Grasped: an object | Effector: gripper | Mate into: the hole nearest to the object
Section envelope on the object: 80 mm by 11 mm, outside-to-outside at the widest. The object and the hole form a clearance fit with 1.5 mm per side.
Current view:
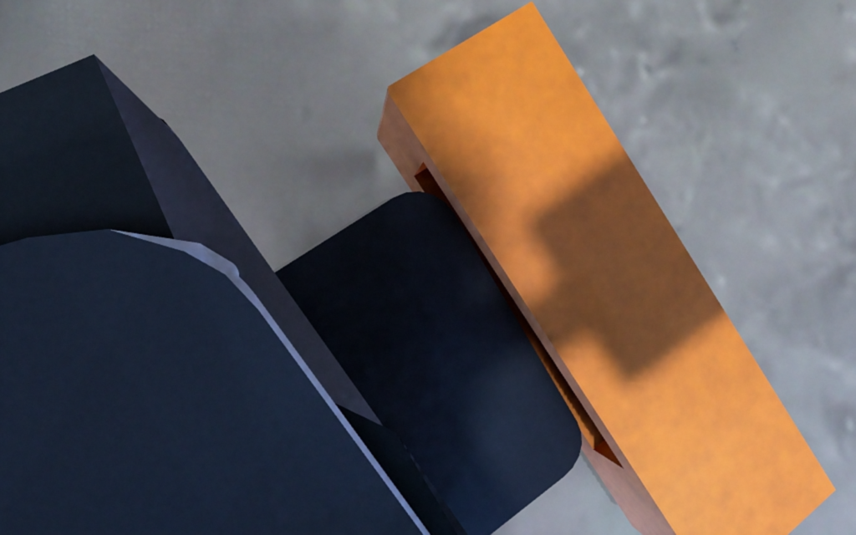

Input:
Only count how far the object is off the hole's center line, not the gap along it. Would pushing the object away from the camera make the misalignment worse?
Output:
Yes

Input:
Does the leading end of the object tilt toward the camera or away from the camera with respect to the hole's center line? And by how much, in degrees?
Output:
Toward, 1°

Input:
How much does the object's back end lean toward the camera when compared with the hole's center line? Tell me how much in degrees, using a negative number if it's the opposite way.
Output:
-1

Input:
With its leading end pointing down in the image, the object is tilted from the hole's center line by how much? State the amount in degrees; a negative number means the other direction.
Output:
+1

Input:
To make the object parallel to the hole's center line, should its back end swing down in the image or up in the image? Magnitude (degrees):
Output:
Down, 1°

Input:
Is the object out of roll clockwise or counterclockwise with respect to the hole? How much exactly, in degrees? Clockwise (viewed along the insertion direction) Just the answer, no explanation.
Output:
Clockwise, 9°
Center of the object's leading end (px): (509, 318)
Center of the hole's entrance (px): (515, 317)
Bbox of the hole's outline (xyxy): [413, 161, 624, 469]
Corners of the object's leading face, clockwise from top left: (429, 195), (442, 193), (586, 437), (563, 419)
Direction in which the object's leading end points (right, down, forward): [0.82, -0.55, 0.16]

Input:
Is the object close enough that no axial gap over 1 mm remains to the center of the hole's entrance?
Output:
Yes
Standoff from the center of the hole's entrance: 0.4 mm
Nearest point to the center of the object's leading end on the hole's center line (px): (513, 318)
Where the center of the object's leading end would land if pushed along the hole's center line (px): (510, 317)
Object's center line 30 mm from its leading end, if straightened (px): (408, 391)
